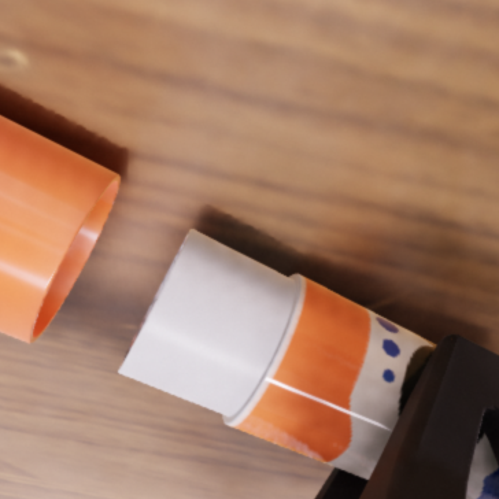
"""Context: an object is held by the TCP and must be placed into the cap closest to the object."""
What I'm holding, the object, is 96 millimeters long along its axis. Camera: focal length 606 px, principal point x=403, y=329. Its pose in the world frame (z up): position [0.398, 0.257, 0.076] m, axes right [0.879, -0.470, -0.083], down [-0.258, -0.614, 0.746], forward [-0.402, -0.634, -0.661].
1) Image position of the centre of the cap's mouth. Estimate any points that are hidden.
x=77, y=258

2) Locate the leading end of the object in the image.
x=154, y=299

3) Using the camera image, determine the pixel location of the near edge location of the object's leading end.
x=156, y=300

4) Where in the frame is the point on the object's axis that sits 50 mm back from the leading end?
x=422, y=419

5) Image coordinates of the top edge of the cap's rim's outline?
x=118, y=181

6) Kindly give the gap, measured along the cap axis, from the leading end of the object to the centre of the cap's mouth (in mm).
12 mm

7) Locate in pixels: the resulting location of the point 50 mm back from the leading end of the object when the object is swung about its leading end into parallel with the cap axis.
x=422, y=419

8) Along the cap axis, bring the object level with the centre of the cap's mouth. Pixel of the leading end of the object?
x=74, y=263

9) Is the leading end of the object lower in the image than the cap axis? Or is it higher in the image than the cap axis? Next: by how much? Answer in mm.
Lower, 1 mm

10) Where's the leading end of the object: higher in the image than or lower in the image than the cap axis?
Lower

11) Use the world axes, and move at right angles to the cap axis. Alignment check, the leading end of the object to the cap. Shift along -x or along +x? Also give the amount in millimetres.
0 mm

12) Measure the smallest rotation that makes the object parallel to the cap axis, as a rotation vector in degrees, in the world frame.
[0, 0, 0]

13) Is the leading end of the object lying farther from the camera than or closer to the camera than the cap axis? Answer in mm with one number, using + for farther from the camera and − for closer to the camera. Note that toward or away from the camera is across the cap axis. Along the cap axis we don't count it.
0

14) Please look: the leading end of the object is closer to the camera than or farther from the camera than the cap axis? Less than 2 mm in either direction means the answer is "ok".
ok

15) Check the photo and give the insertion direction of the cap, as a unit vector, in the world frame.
[-0.46, 0.89, 0.00]

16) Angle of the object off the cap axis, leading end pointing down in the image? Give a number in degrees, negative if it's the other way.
-0.1

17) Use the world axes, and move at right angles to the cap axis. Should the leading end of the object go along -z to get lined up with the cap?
Yes
